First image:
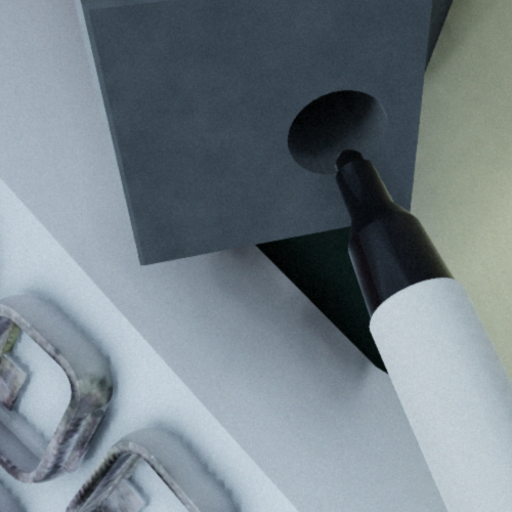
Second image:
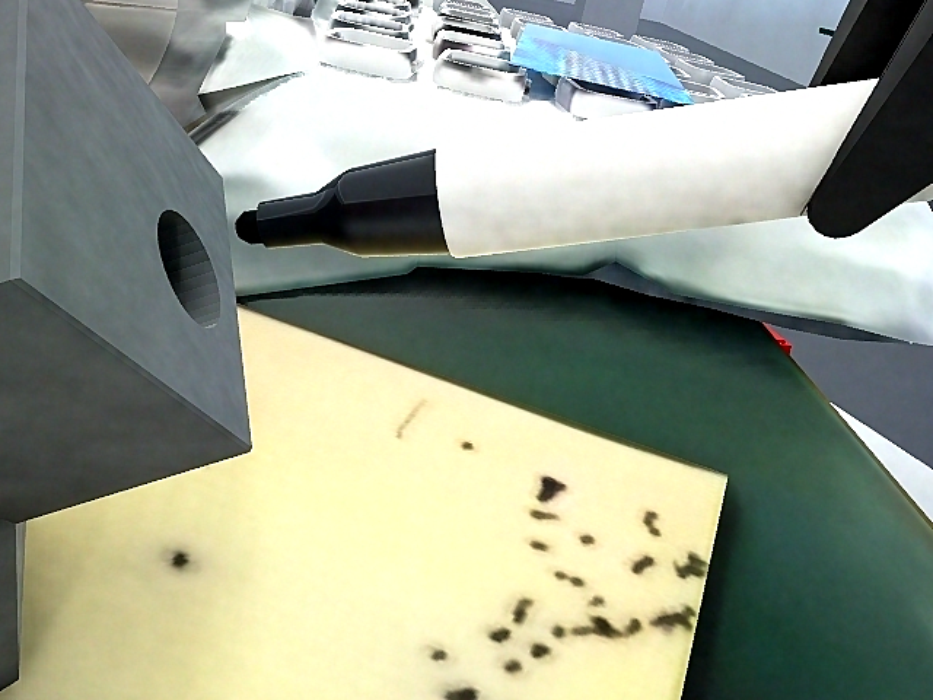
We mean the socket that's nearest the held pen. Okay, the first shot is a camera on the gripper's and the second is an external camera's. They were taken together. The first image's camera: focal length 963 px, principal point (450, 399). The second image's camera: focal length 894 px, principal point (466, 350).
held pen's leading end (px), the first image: (345, 152)
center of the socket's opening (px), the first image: (338, 133)
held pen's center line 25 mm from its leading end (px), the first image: (399, 269)
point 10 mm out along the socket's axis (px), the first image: (355, 170)
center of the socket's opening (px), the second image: (190, 269)
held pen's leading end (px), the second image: (236, 229)
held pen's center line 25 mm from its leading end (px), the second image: (396, 207)
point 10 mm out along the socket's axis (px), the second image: (251, 249)
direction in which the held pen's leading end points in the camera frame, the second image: [-0.99, 0.11, 0.13]
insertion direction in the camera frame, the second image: [-0.95, 0.30, 0.11]
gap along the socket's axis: 8.6 mm
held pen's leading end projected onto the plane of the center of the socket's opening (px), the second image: (184, 246)
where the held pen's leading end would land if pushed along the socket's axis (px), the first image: (330, 120)

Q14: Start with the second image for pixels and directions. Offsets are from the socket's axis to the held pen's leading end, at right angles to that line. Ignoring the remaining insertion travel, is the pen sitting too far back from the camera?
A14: Yes.

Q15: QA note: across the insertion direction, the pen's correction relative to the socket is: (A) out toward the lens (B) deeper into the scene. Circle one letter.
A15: A

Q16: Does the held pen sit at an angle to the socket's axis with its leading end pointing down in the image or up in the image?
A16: up

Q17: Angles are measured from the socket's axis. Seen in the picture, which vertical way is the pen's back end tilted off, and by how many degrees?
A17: Down, 10°

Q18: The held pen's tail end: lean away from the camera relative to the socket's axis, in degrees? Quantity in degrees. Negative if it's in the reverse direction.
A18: -3

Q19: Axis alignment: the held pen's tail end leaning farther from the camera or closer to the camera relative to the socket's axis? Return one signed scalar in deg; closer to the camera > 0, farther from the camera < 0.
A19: 3

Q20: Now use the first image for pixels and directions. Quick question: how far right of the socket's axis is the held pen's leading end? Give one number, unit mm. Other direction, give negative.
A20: -0.3
